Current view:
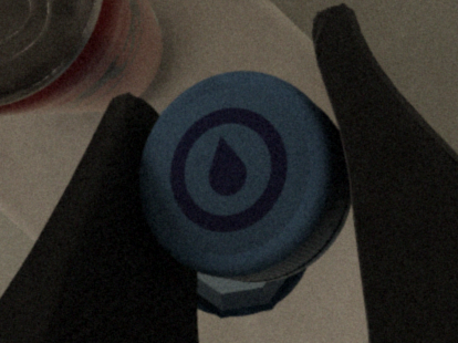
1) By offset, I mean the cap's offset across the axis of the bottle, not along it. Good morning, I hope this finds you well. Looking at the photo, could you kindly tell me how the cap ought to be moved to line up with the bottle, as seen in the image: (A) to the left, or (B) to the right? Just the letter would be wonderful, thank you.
A
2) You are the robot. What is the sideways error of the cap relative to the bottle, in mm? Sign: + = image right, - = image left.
+3.0 mm
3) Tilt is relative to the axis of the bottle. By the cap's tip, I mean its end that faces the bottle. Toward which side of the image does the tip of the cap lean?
Right
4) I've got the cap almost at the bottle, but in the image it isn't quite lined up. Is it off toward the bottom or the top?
top
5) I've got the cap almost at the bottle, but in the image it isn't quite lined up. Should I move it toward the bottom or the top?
bottom
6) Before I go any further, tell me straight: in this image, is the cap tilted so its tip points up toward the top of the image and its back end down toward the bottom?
No
